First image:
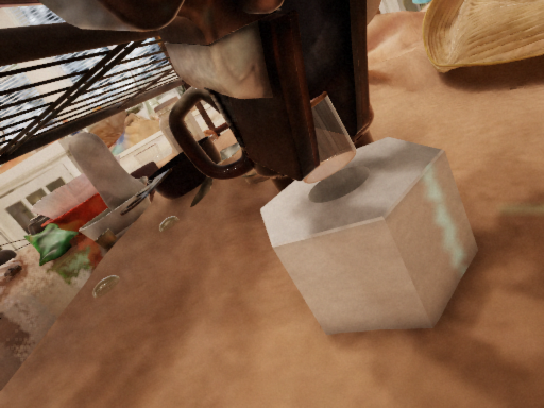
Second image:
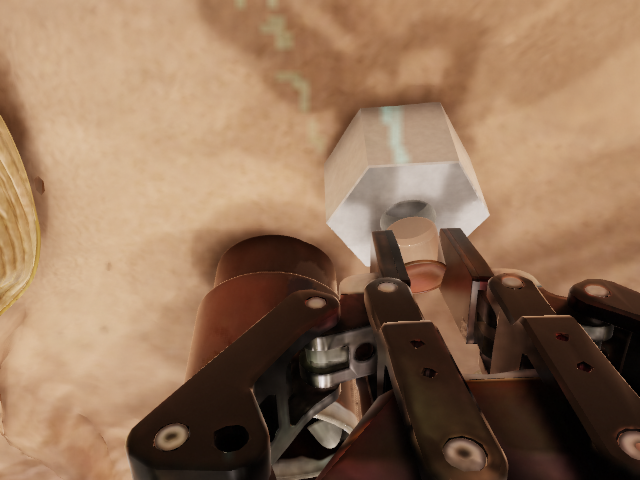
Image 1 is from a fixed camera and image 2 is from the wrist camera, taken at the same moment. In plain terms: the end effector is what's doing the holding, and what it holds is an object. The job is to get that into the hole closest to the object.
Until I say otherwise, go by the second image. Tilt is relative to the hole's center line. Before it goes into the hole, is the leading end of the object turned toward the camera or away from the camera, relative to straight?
toward

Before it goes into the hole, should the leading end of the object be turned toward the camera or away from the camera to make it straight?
away
